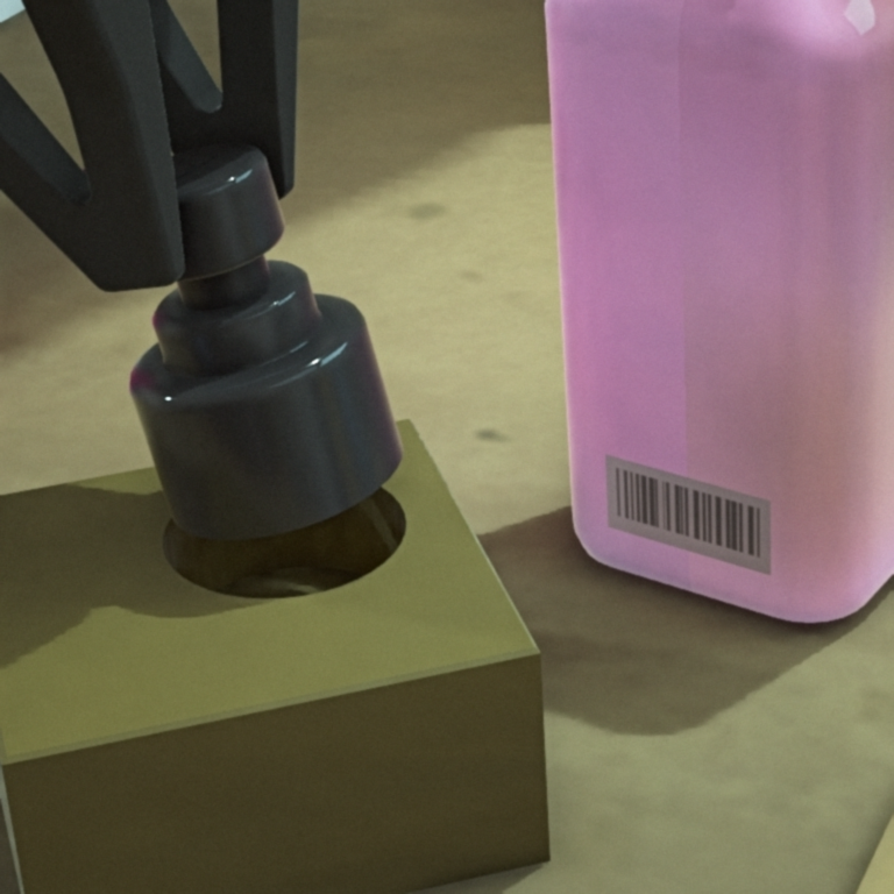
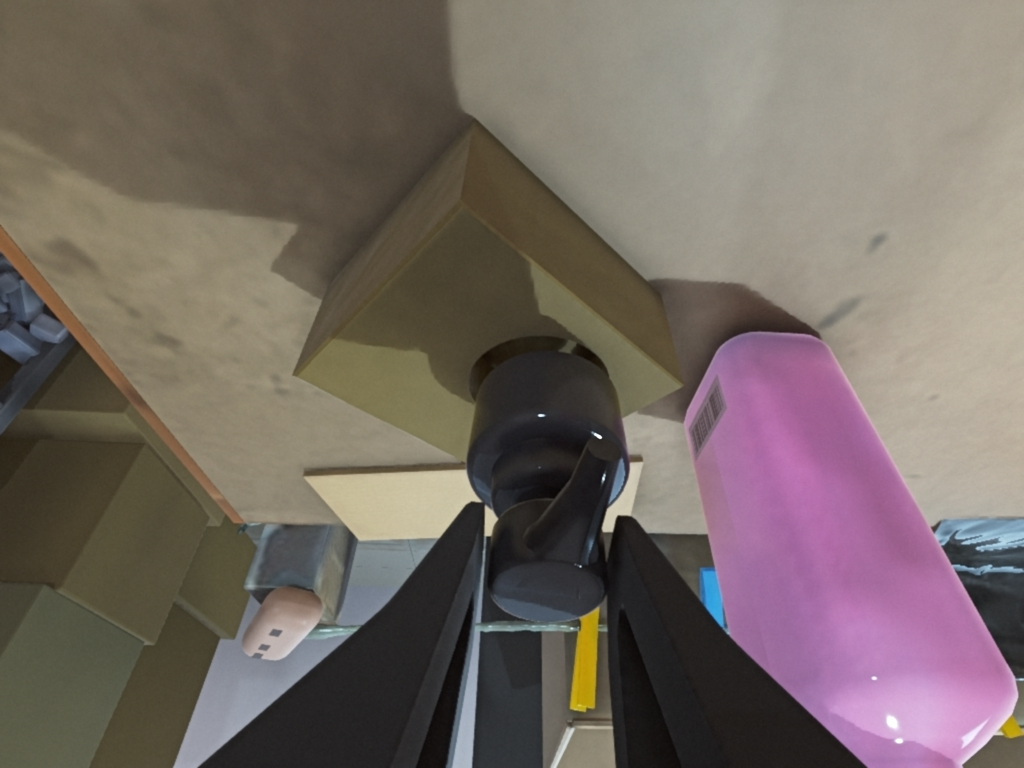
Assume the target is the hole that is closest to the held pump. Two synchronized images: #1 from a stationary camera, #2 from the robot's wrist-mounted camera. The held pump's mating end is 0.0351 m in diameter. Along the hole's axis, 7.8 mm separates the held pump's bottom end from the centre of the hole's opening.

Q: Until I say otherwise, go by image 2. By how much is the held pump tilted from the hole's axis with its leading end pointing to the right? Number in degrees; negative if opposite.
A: 0.8
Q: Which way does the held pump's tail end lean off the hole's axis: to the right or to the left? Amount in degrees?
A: 0.8° left
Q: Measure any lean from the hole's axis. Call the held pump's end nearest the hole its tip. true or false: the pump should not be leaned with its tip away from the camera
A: true
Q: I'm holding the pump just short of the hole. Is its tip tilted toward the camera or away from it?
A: Away from the camera.
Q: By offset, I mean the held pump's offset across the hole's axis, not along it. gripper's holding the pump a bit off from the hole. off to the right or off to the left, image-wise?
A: to the right
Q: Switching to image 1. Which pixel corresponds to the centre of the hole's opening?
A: x=284, y=530
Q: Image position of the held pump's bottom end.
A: x=286, y=478
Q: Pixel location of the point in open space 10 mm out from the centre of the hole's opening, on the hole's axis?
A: x=278, y=472
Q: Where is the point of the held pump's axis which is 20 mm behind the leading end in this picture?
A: x=248, y=357
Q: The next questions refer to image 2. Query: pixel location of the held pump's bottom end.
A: x=546, y=410
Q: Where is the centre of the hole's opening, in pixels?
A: x=538, y=386
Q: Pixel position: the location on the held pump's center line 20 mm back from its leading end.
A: x=547, y=469
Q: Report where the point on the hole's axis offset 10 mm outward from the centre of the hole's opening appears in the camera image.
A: x=538, y=417
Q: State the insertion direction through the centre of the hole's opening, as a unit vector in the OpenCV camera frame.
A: [0.03, -0.75, 0.66]
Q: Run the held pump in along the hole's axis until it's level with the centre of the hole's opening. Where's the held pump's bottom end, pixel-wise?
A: x=546, y=386
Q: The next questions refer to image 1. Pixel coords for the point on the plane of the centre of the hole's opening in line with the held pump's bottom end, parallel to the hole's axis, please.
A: x=291, y=524
